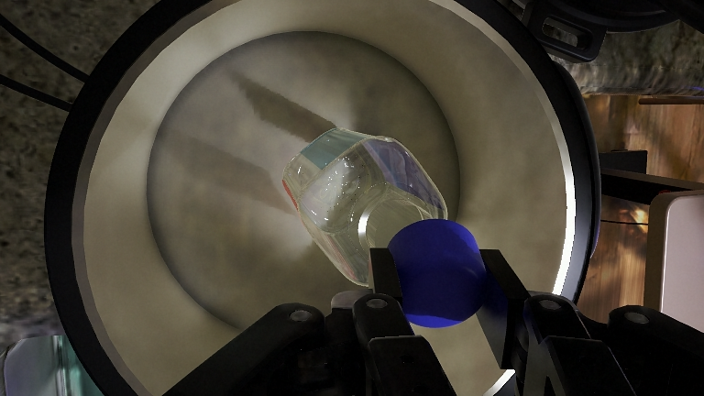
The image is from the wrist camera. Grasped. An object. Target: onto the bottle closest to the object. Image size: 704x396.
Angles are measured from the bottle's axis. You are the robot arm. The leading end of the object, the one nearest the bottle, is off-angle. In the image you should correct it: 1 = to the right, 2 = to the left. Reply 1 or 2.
2
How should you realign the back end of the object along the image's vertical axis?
Tilt it up
